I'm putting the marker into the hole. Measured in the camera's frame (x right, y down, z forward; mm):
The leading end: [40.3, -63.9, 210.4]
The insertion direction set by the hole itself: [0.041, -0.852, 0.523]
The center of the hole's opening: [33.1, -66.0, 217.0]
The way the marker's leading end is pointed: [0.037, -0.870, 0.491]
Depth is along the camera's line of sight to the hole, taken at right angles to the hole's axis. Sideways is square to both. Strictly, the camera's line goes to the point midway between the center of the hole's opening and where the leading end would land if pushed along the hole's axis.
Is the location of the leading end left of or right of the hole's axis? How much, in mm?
Right, 8.1 mm
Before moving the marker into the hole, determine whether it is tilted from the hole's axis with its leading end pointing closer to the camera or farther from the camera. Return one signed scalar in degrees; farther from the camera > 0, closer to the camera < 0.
-2
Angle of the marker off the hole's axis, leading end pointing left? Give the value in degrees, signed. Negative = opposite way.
0
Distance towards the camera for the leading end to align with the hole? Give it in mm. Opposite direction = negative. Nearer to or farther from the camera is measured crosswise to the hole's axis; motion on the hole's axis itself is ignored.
-2.9
